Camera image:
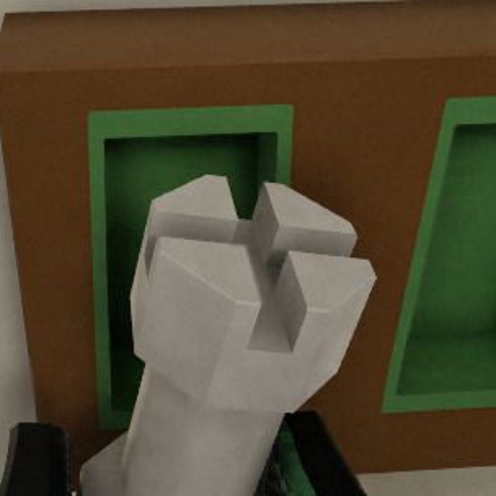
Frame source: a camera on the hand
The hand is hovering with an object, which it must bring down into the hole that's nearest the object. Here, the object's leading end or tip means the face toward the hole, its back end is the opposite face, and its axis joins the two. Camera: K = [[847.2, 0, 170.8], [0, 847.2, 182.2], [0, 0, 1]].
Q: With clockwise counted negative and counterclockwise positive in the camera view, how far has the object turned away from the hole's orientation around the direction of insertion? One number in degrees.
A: -11.9°
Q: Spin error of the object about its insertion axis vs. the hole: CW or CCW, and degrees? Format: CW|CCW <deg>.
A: CW 11.9
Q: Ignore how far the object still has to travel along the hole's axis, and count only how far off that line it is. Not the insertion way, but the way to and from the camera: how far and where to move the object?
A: 4.8 mm farther from the camera
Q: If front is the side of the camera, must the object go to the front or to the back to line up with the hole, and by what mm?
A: To the back, 4.8 mm.
